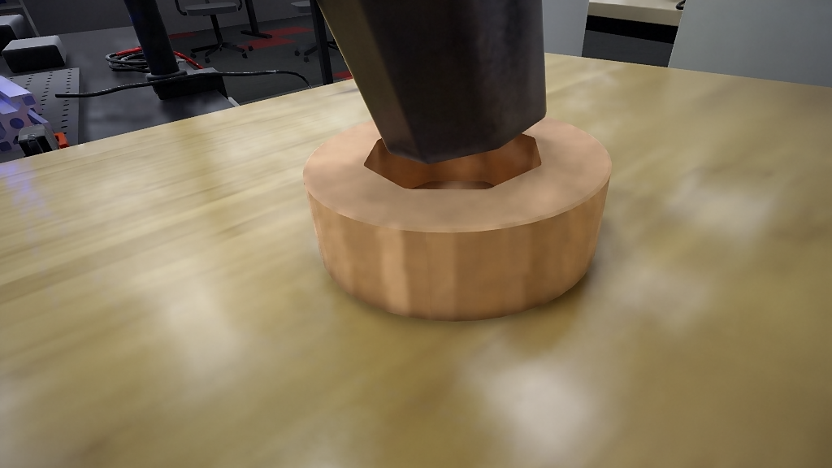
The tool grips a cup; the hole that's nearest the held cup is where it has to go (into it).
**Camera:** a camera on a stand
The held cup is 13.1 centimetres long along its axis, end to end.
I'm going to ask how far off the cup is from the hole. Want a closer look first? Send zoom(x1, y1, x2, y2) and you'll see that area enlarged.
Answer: zoom(290, 0, 650, 360)
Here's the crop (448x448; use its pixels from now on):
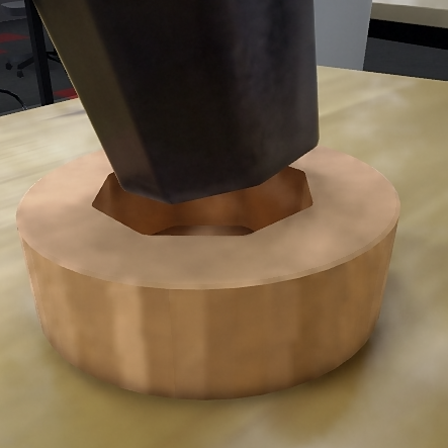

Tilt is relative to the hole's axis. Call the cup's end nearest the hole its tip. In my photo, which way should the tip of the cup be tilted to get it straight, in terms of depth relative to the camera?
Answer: Toward the camera

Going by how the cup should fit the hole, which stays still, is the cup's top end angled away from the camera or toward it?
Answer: The top end is angled 3 degrees toward the camera.
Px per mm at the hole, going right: 3.8
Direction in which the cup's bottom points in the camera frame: [0.29, 0.78, 0.55]

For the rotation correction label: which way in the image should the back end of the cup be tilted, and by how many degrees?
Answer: Right, 13°

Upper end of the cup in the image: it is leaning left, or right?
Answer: left
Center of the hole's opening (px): (201, 187)
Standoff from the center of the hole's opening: 7.8 mm

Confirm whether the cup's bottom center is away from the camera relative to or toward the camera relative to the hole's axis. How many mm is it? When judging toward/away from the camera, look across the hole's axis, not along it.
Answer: Away, 2.9 mm

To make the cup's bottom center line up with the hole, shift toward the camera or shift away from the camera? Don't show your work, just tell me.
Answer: Toward
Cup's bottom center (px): (218, 155)
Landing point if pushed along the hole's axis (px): (218, 183)
